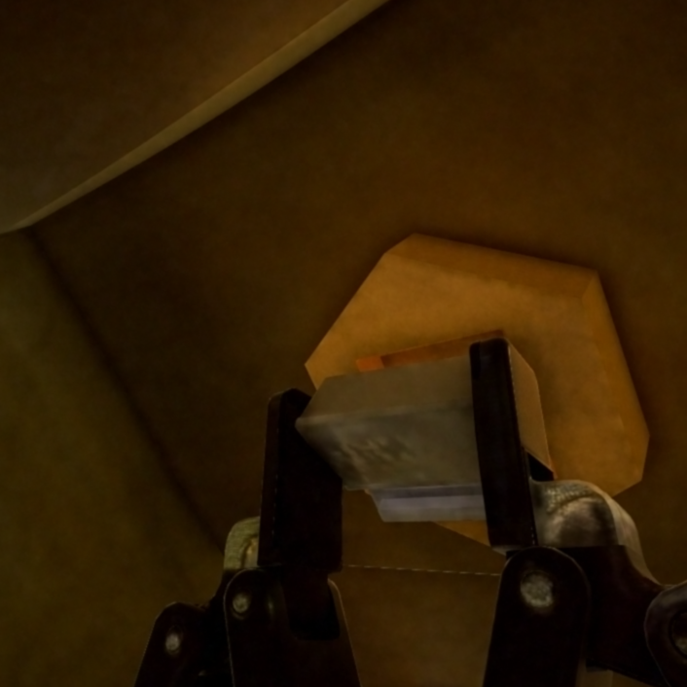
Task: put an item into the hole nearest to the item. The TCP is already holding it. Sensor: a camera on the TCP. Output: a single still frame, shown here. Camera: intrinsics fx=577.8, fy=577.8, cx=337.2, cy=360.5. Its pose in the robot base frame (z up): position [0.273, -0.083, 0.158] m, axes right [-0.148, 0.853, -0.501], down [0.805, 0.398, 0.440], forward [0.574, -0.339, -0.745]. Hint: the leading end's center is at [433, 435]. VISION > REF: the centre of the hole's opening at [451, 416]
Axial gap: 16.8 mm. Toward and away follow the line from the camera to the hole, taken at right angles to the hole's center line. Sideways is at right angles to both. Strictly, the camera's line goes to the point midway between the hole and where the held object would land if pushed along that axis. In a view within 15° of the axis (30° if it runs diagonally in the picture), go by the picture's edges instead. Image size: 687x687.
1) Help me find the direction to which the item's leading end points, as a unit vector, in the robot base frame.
[-0.03, -0.19, -0.98]
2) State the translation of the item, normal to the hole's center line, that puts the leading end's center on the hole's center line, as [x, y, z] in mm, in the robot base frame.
[5.4, -0.2, 0.0]
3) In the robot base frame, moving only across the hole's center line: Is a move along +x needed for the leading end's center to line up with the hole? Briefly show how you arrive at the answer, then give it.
Move right ≈ 1.0 mm, along [0.21, 0.98, 0.00]
Move farther from the camera ≈ 5.4 mm, along [0.98, -0.21, 0.00]
x: 1.0 × 0.21 + 5.4 × 0.98 = 5.5 mm
Final answer: yes
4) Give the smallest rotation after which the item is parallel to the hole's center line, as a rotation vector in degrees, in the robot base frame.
[11, -2, 0]
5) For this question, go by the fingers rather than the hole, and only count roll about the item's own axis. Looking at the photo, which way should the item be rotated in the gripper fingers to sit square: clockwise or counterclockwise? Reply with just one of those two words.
counterclockwise
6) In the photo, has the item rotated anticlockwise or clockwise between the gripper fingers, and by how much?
It has rotated 6° clockwise between the fingers.
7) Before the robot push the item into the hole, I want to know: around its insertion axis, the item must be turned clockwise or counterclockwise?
Counterclockwise
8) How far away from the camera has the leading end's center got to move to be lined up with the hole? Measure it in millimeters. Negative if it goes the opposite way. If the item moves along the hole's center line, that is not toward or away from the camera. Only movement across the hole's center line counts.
5.4
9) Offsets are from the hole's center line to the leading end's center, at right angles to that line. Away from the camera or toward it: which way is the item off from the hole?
toward
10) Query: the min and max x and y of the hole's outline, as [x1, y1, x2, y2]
[354, 326, 558, 486]
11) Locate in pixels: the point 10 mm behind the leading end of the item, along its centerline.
[424, 463]
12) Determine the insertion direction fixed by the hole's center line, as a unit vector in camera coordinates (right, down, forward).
[0.50, -0.44, 0.75]
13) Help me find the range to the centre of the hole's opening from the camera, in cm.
15.9 cm
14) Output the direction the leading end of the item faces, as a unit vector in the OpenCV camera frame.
[0.33, -0.53, 0.78]
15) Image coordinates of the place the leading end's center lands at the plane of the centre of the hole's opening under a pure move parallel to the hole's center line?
[457, 401]
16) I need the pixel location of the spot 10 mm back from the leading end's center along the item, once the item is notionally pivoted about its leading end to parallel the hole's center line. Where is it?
[416, 458]
